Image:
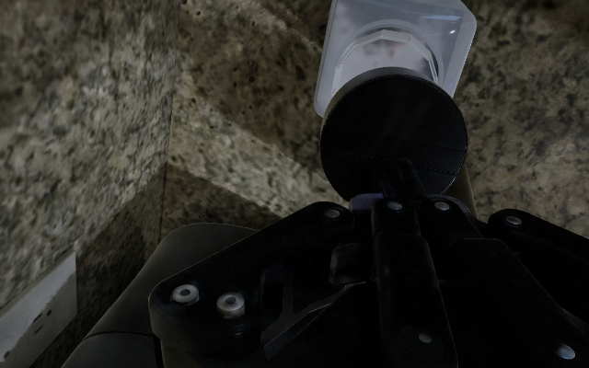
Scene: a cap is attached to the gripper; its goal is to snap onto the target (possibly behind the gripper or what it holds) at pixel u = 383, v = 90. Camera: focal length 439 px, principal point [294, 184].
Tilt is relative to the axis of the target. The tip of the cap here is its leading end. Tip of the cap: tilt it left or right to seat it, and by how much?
Right by 9°
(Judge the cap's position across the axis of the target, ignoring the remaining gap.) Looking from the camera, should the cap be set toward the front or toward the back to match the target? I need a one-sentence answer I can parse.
It should be set toward the front.
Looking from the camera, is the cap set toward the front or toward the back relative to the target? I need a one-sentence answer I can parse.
It is set toward the back.
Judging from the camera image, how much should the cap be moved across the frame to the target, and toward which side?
5.3 mm toward the left
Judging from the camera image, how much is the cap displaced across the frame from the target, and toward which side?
5.3 mm toward the right
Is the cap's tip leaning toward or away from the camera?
It's leaning away from the camera.
